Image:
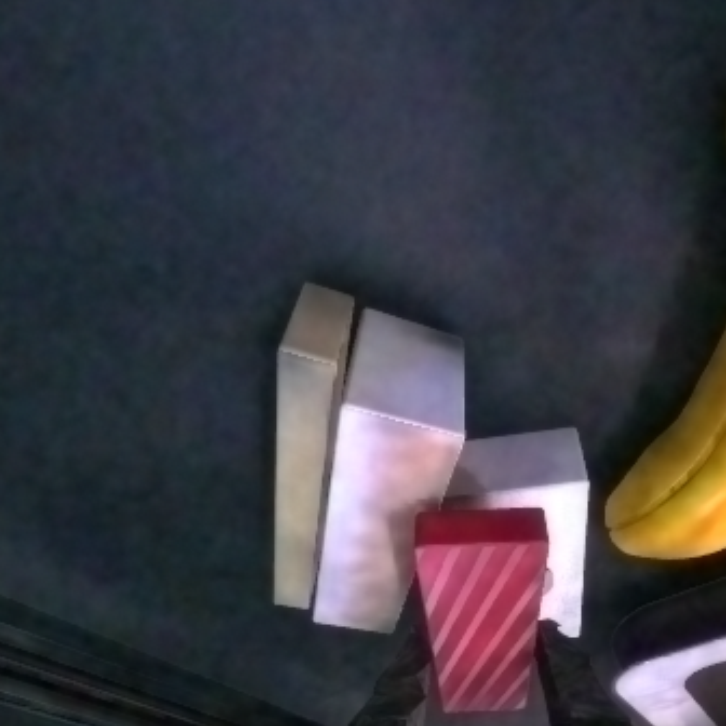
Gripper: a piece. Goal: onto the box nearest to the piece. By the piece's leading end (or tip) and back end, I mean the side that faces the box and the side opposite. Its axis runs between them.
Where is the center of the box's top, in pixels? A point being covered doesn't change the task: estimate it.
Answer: (520, 584)

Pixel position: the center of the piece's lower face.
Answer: (481, 616)

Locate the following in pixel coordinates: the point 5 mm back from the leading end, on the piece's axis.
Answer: (482, 633)

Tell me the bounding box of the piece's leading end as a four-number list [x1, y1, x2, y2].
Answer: [413, 504, 545, 684]

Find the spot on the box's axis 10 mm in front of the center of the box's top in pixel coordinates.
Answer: (523, 613)

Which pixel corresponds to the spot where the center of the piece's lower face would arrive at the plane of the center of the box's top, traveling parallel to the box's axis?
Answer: (479, 562)

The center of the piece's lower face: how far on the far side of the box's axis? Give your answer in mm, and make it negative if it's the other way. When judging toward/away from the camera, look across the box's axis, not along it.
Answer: -11.0

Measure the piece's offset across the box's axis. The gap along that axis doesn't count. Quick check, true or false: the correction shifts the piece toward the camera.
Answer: False
